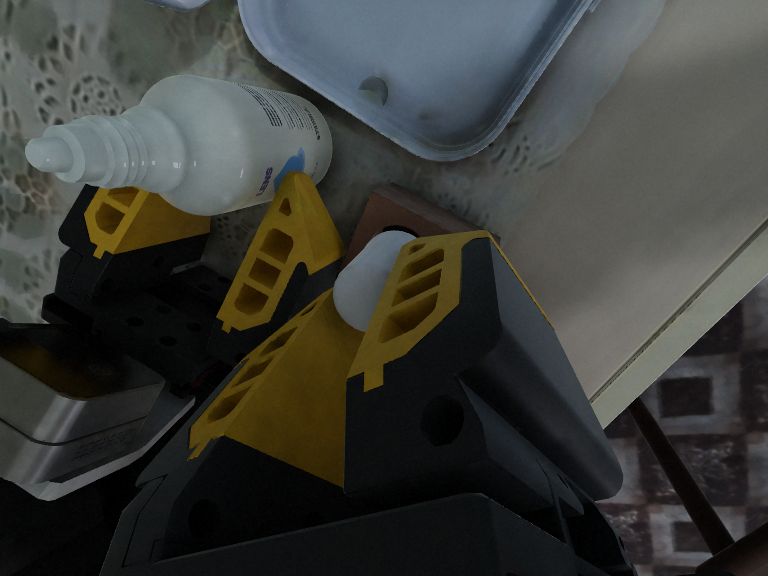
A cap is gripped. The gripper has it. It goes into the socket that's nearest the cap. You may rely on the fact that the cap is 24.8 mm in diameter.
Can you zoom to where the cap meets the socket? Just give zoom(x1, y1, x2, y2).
zoom(340, 170, 510, 340)
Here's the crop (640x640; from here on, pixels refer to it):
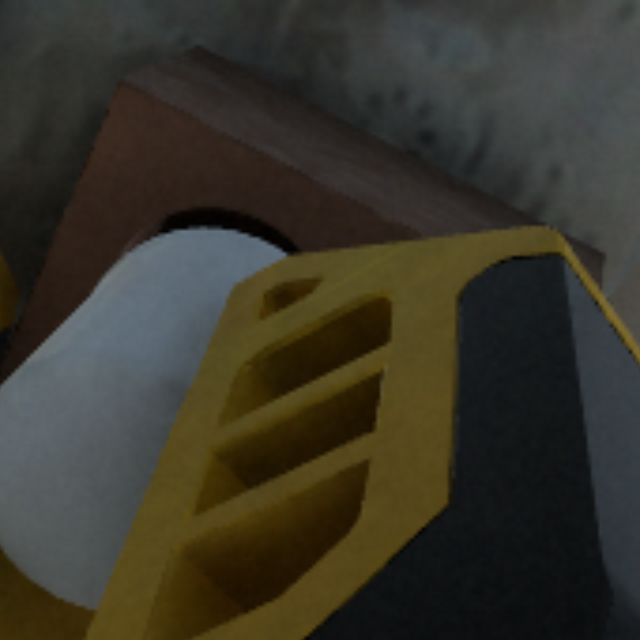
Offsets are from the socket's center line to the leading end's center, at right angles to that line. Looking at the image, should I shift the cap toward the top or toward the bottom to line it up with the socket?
Shift it toward the bottom of the image.
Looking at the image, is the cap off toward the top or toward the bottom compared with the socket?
It's off toward the top of the image.
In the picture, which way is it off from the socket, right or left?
right
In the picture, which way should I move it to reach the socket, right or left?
left
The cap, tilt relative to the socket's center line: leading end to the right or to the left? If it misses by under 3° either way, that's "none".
none
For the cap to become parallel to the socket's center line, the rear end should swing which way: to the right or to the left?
right
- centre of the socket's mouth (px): (213, 324)
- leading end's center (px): (214, 365)
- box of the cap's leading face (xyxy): [82, 227, 353, 495]
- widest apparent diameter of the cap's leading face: 281 px
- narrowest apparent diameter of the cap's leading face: 257 px
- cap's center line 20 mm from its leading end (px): (143, 441)
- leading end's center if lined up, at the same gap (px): (130, 415)
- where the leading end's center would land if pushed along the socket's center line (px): (285, 280)
